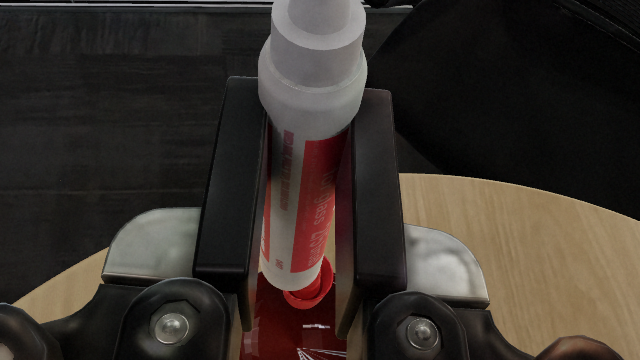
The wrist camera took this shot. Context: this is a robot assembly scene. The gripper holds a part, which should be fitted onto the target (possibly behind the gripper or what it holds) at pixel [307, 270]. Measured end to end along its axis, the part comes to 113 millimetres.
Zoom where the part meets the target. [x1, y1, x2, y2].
[240, 210, 340, 310]
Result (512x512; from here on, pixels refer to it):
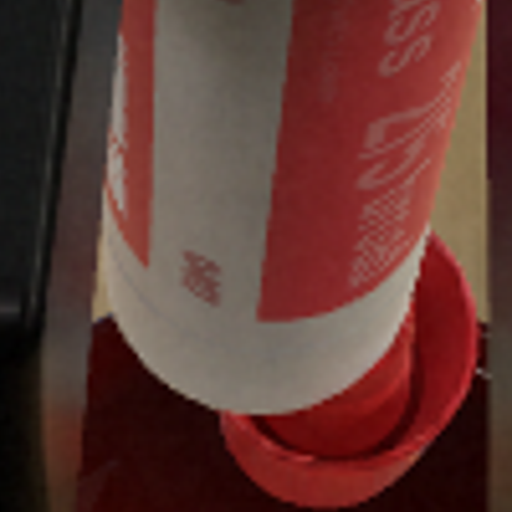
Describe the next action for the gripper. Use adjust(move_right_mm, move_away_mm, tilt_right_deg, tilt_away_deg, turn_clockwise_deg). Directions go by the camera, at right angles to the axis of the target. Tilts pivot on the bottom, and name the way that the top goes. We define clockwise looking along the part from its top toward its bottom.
adjust(5.5, 2.9, 0, -3, 0)
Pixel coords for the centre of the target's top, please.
[344, 308]
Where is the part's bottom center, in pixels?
[259, 269]
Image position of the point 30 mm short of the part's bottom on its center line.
[282, 65]
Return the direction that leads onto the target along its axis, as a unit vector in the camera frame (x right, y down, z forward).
[-0.08, 0.43, 0.90]
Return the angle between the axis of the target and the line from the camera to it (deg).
16.1°
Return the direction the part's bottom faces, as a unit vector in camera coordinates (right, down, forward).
[-0.09, 0.47, 0.88]
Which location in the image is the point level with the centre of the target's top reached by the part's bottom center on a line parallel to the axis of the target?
[253, 338]
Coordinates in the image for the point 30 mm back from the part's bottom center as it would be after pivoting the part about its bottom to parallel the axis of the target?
[275, 92]
